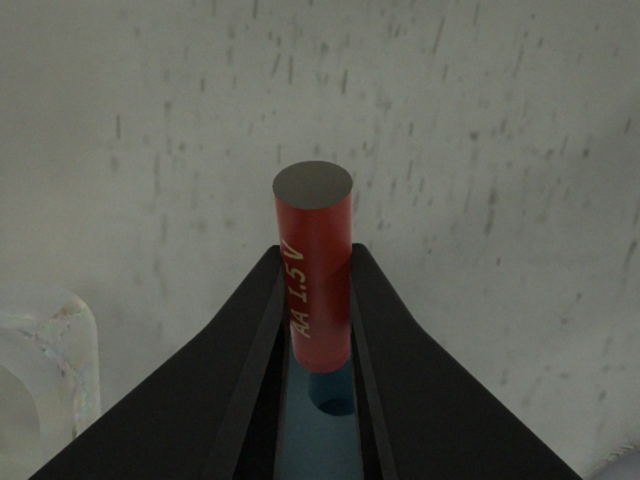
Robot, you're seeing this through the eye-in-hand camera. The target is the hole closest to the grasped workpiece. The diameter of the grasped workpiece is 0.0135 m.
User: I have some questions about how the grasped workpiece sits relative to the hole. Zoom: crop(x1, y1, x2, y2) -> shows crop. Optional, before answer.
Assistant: crop(160, 170, 460, 470)
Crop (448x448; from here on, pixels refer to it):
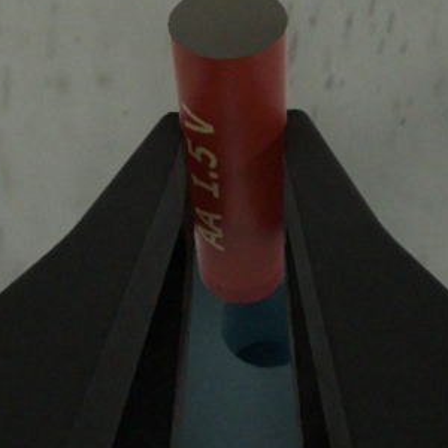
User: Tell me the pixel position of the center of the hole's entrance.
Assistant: (267, 322)
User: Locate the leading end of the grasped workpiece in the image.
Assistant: (242, 269)
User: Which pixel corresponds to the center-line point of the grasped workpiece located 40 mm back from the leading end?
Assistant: (231, 81)
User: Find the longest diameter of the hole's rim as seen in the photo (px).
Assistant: 95 px
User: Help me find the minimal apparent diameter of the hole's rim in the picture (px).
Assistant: 86 px
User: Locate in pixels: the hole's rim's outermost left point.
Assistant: (219, 323)
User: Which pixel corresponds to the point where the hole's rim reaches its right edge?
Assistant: (314, 321)
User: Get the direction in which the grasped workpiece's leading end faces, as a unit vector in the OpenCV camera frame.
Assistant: [0.04, 0.73, 0.69]
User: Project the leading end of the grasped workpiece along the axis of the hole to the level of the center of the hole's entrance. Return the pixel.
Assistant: (245, 339)
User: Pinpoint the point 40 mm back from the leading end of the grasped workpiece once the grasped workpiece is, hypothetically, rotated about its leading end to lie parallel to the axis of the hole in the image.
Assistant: (233, 86)
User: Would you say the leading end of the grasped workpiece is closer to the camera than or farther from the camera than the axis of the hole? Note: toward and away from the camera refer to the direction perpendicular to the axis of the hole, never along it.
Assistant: Closer
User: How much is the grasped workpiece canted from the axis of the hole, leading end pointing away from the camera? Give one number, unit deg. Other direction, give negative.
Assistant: -1
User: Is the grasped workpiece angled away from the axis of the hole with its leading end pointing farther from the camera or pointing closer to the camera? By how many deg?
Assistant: Closer, 1°
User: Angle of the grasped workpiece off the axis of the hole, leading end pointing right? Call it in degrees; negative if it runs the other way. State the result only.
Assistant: 0
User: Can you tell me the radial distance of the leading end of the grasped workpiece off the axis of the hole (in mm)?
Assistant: 5 mm
